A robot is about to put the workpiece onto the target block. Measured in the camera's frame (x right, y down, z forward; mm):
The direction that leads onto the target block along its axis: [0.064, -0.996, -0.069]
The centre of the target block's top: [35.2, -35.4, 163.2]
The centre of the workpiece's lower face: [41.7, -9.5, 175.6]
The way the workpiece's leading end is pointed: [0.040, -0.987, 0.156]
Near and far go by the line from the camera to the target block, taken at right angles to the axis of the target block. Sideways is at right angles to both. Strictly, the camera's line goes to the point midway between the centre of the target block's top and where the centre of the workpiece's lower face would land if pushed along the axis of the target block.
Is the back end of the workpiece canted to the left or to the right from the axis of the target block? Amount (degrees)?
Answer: 4.0° right
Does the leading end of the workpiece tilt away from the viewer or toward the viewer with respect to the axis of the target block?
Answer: Away
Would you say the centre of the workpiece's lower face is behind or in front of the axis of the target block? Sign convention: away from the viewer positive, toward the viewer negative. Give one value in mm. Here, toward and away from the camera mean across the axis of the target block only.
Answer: 12.1
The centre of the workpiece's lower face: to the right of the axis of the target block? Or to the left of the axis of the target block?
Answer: Right
